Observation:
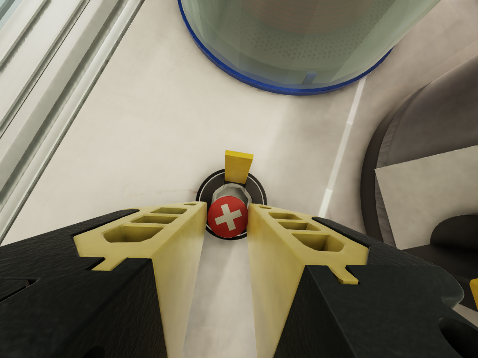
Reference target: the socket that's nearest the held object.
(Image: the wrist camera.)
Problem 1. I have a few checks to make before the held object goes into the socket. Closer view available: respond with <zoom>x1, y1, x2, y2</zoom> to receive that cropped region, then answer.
<zoom>190, 160, 300, 270</zoom>
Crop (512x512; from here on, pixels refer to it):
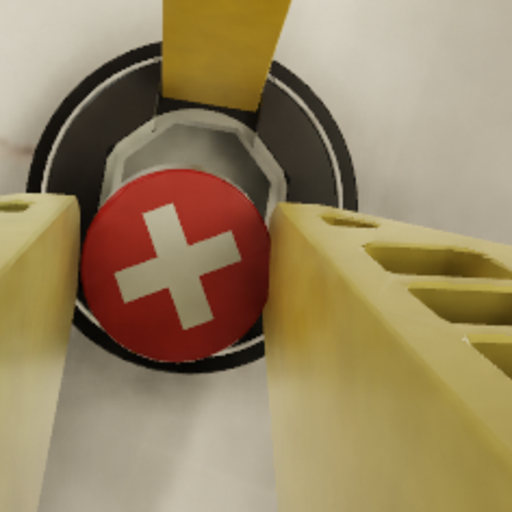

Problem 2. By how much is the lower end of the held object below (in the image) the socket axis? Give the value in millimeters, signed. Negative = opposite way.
4.2

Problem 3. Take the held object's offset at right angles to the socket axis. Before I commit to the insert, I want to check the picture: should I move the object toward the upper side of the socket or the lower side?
Move it toward the upper side in the picture.

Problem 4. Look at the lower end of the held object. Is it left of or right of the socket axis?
left

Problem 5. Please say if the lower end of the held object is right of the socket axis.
no

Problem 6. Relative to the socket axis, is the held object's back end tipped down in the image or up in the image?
down

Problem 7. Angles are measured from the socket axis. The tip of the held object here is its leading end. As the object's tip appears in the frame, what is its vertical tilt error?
Tip tilted up

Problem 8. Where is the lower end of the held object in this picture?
[178, 251]

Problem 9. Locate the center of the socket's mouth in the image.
[191, 214]

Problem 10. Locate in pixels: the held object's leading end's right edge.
[266, 251]

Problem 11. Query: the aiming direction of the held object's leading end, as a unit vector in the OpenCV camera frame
[-0.07, 0.00, 1.00]

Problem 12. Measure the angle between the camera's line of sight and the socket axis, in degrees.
1

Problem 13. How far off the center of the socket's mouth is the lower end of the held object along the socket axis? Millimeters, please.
Hard to tell when looking along the axis: roughly 7 to 19 mm. A look from the side would help.

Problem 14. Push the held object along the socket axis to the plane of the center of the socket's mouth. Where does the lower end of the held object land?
[179, 245]

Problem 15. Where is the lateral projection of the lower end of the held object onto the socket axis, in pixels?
[190, 217]
